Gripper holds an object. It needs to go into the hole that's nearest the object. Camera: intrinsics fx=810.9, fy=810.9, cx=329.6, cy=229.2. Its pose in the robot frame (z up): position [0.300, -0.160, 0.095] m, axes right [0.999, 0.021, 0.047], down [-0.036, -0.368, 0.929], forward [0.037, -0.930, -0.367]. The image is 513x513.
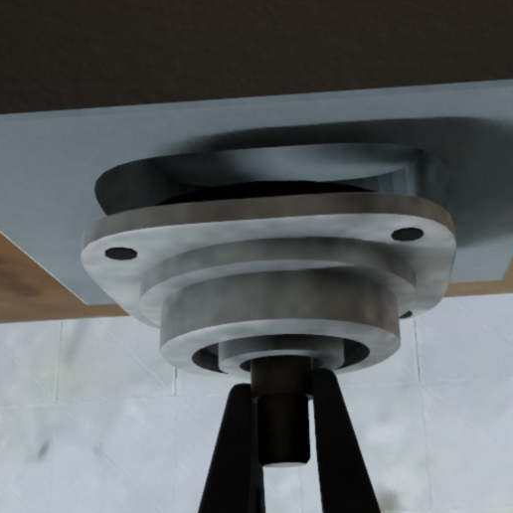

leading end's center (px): [278, 246]
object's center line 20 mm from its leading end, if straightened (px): [281, 364]
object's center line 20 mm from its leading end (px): [281, 364]
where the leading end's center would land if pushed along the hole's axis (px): [277, 206]
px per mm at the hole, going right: 5.6

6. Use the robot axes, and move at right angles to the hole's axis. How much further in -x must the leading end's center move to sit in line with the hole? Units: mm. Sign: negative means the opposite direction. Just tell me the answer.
-1

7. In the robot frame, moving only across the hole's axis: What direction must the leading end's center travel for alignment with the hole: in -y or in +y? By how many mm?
8 mm -y
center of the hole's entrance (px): [281, 222]
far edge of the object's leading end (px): [279, 293]

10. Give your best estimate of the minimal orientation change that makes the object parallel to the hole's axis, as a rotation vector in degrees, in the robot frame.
[1, 0, 0]

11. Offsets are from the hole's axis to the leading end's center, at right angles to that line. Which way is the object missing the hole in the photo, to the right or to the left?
It's missing it to the left.

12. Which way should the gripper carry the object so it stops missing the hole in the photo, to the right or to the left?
It should carry it to the right.

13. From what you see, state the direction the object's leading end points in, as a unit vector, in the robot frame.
[0.00, -0.01, -1.00]

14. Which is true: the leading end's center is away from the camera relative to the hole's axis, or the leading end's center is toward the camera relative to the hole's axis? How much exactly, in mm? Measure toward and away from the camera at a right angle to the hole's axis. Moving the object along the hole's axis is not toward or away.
8 mm toward
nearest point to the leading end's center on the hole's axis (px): [282, 261]

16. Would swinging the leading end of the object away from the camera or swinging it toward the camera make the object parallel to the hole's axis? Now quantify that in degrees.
1° toward
